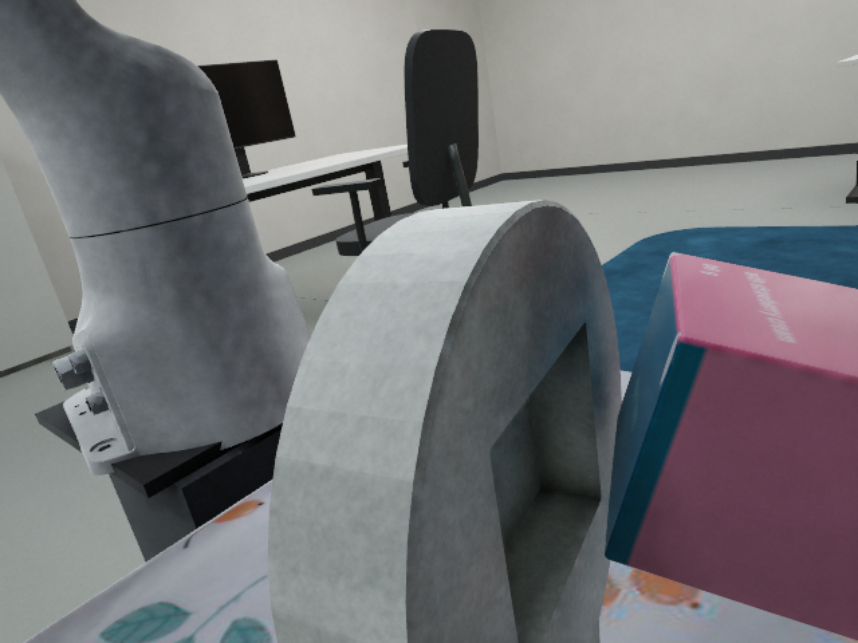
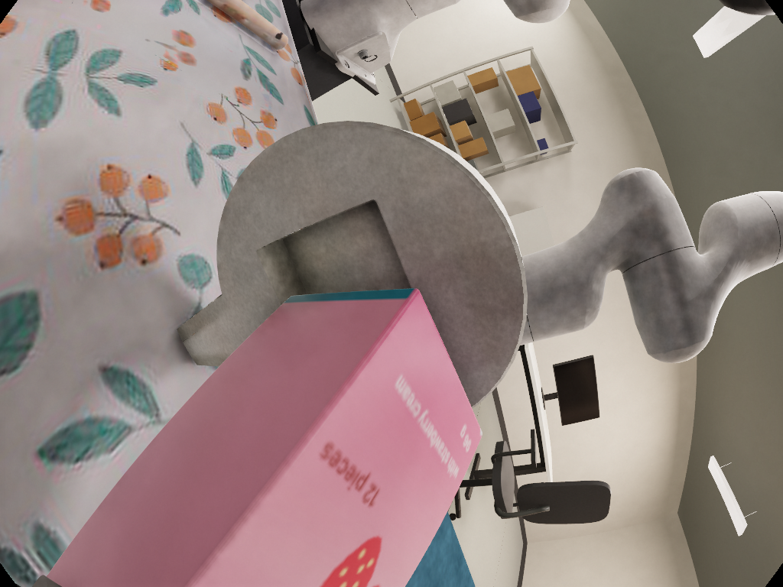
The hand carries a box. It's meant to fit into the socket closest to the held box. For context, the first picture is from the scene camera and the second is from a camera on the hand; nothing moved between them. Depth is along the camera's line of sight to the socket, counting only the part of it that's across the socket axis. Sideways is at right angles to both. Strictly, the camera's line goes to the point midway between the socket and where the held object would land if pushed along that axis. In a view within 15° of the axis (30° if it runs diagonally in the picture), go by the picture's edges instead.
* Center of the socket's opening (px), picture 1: (558, 480)
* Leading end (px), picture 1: (638, 387)
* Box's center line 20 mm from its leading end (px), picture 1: (745, 415)
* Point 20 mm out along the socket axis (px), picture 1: (666, 497)
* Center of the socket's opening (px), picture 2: (342, 306)
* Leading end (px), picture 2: (387, 365)
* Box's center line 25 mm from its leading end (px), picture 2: (335, 438)
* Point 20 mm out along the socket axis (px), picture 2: (310, 338)
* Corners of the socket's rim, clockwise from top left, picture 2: (255, 250), (375, 196), (441, 365), (322, 382)
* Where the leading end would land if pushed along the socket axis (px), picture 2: (400, 341)
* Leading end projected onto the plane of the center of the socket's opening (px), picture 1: (575, 382)
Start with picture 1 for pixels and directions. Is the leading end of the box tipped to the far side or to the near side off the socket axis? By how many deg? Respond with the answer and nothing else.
18 deg to the near side
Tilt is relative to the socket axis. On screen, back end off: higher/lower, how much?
Lower, 10°
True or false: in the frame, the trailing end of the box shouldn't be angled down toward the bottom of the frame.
True
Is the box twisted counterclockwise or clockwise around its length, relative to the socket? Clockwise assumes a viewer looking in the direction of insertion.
Clockwise
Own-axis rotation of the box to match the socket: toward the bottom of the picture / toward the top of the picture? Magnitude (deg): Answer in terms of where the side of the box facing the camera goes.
2 deg down
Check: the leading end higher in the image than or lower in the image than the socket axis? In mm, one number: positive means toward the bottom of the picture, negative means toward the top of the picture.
-20
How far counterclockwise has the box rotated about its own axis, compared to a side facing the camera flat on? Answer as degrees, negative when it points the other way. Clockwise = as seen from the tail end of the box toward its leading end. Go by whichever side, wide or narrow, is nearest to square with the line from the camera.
26
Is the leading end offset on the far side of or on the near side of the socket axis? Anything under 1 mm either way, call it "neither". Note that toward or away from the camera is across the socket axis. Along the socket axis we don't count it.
Far side
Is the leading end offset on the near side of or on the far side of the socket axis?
Far side
